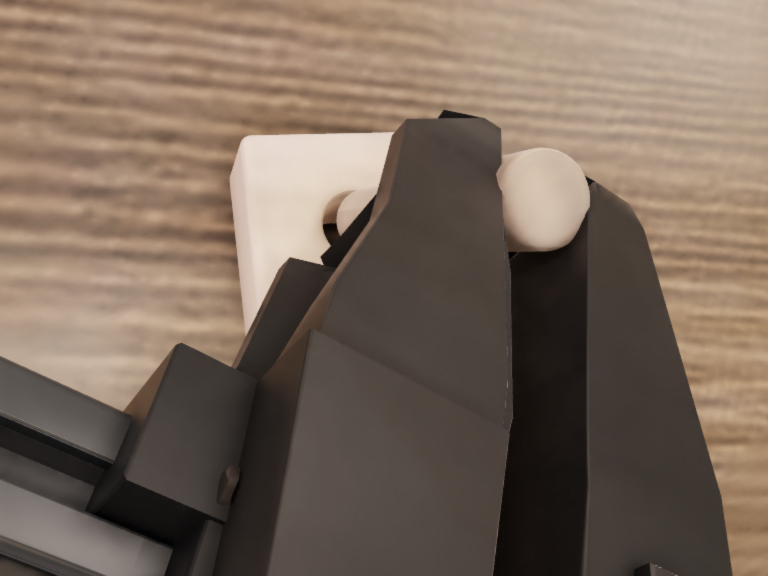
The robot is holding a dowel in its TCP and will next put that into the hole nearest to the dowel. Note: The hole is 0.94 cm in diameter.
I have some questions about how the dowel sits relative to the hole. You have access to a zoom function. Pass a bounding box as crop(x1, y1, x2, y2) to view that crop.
crop(270, 180, 430, 340)
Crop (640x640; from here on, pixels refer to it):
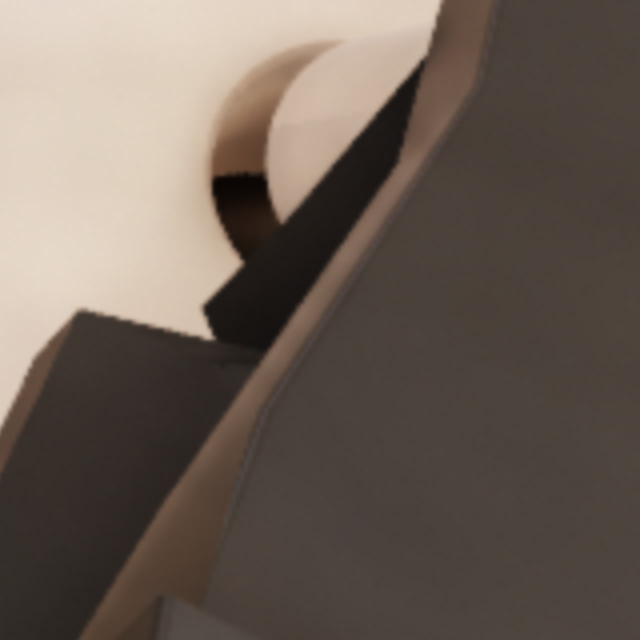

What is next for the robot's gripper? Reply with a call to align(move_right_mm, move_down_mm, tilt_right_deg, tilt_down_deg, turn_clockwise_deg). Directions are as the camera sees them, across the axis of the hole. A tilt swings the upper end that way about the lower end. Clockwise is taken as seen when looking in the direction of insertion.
align(-0.8, -0.2, -4, -14, 0)

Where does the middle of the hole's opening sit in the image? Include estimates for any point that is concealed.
[350, 176]

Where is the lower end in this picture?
[388, 164]

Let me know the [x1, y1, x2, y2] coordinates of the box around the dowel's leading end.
[265, 36, 507, 292]

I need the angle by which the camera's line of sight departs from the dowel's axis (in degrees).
18

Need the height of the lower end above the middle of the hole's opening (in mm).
2

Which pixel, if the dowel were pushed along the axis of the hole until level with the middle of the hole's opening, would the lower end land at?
[372, 182]
